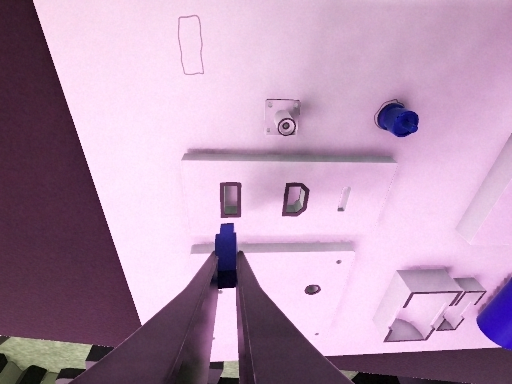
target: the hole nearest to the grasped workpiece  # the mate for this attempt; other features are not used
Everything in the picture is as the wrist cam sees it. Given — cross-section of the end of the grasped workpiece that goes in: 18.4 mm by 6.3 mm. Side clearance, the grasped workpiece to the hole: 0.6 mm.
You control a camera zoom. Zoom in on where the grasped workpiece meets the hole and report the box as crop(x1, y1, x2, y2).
crop(140, 170, 290, 320)
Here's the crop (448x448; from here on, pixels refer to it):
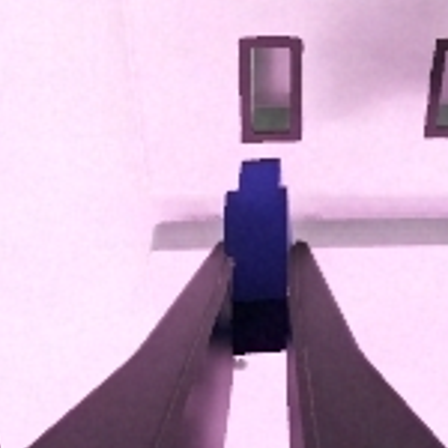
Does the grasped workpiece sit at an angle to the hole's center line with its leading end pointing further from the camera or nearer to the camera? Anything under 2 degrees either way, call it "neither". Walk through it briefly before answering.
If it were straight, the grasped workpiece would be seen about 42° from end-on
It's seen about 37° from end-on
Its back end leans 42 - 37 = 5° nearer to the camera, so its leading end points further from the camera
So: Further
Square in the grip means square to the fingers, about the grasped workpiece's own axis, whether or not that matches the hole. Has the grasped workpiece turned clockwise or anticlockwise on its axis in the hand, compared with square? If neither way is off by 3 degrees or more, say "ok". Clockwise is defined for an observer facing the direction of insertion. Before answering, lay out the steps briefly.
Across its leading end, its midline runs from (246, 206) to (284, 203)
Square in the fingers, that would run from (246, 205) to (285, 205)
So it's rolled about 5° anticlockwise
So: Anticlockwise
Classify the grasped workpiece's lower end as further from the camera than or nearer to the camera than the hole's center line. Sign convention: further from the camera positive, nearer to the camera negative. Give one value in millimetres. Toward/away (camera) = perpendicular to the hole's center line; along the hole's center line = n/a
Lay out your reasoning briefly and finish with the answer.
Leading end at (265, 205), hole at (270, 91)
Gap along the axis ≈ 24.8 mm
Pushed straight in, it lands at (268, 117)
Its miss has a component of 25.5 px further from the camera
Scale that way ≈ 4.32 px/mm
Offset = 25.5 / 4.32 = 5.9 mm
So: 5.9
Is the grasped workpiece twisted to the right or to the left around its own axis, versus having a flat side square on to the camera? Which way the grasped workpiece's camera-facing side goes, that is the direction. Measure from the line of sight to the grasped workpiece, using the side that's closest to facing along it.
Left
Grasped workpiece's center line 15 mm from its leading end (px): (262, 267)
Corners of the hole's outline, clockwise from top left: (249, 47), (290, 47), (290, 133), (252, 133)
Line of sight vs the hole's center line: 34 degrees
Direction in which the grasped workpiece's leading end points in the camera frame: [-0.06, -0.45, 0.89]
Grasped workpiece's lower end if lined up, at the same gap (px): (268, 177)
